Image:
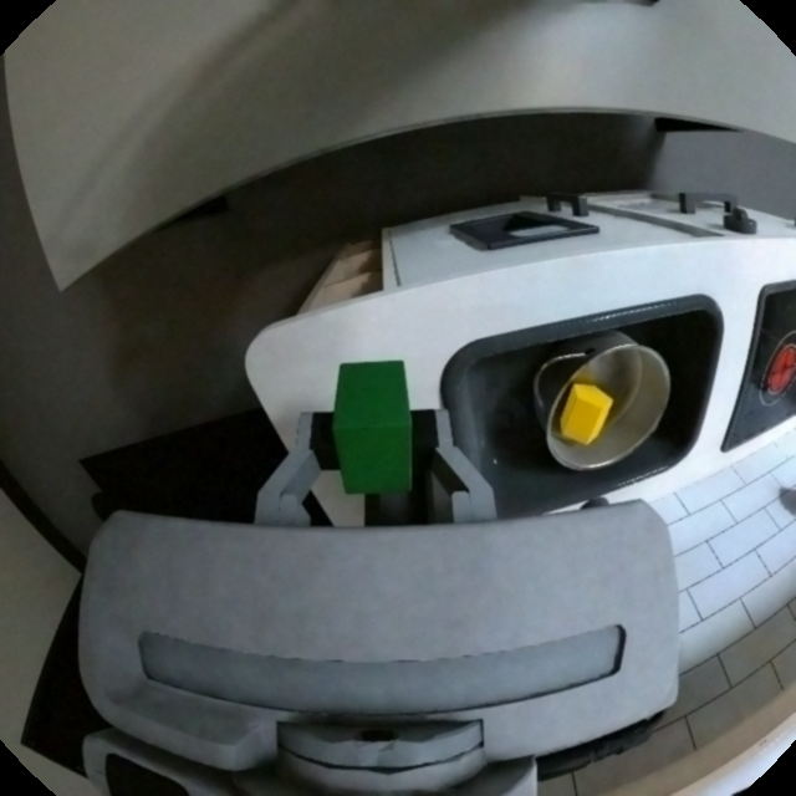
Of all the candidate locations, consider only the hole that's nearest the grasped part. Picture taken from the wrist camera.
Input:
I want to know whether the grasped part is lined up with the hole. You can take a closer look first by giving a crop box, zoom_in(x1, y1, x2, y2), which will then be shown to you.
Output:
zoom_in(270, 350, 520, 600)
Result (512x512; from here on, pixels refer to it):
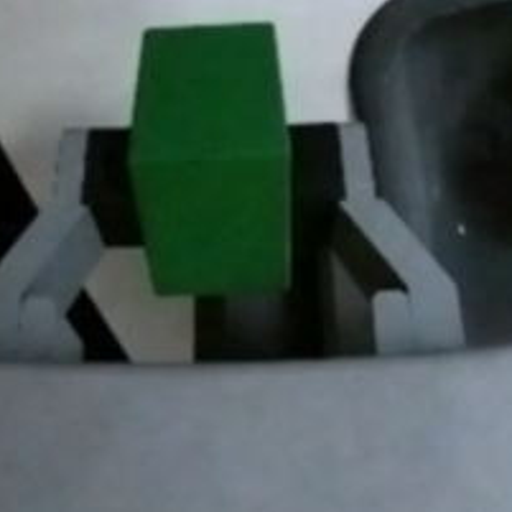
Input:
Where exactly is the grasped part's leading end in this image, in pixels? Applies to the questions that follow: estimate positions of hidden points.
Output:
(220, 223)
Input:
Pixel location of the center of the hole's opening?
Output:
(280, 288)
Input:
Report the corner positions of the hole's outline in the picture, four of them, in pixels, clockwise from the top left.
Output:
(225, 219), (328, 220), (339, 361), (226, 362)
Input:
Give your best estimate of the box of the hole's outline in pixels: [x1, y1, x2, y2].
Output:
[225, 219, 339, 362]
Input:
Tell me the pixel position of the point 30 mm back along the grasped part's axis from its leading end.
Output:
(210, 112)
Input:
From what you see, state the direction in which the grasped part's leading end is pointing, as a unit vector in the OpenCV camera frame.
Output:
[0.02, 0.78, 0.63]
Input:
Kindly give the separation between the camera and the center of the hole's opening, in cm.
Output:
19.1 cm
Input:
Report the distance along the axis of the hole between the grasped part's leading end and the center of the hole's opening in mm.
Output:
38 mm
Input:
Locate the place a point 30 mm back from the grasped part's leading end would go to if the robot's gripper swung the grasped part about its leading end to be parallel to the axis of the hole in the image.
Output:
(225, 142)
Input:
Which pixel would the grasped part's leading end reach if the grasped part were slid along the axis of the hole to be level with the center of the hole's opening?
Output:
(216, 293)
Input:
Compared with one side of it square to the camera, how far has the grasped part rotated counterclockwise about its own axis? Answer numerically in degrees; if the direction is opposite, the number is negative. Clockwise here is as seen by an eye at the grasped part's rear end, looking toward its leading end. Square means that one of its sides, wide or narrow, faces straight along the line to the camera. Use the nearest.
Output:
-3
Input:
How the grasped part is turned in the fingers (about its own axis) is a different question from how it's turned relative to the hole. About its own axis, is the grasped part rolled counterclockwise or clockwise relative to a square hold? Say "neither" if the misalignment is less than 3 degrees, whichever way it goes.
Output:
neither
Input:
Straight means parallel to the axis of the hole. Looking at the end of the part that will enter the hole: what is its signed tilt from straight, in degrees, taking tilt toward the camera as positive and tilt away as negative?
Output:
13°
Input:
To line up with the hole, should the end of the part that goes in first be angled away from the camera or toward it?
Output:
away
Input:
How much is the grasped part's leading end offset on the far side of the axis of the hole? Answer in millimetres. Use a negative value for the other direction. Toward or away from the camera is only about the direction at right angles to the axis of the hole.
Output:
-4
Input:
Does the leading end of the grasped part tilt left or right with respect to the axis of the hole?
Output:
Right
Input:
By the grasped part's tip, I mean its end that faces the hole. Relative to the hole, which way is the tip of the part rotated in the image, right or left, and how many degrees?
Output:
Right, 7 degrees
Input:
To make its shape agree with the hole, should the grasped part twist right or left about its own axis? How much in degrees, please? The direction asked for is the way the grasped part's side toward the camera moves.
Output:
Left, 1 degree
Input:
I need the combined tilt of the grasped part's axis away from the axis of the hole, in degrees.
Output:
15 degrees
